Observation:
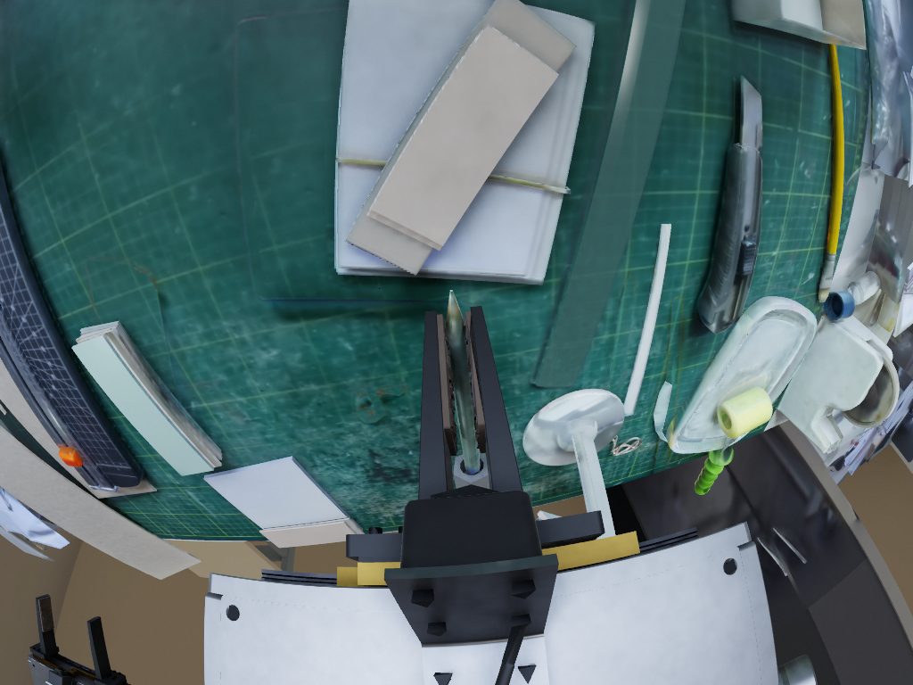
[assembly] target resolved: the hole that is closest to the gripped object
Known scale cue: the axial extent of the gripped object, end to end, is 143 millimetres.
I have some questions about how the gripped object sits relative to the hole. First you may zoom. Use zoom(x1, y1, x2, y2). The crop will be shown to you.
zoom(420, 410, 520, 510)
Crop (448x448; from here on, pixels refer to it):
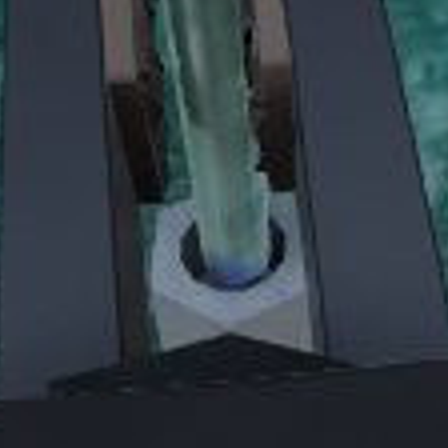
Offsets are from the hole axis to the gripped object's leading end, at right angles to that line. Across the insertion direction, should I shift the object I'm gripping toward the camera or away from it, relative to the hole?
I should shift it away from the camera.
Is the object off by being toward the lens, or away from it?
Toward the lens, 2.5 mm.
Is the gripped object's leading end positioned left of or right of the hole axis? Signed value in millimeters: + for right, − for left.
0.4
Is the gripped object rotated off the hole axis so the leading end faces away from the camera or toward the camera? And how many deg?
away, 11 deg
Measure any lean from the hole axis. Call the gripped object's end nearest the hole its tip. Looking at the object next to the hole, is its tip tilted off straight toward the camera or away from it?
Its tip is tilted off away from the camera.
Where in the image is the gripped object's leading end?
[237, 256]
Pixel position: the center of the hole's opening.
[233, 247]
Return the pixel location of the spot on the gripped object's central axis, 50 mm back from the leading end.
[215, 82]
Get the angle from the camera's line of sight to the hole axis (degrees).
35 deg
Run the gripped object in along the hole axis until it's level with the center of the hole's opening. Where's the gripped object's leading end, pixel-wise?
[237, 261]
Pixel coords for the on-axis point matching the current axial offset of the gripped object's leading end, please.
[232, 243]
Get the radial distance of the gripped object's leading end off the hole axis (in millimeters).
2.5 mm
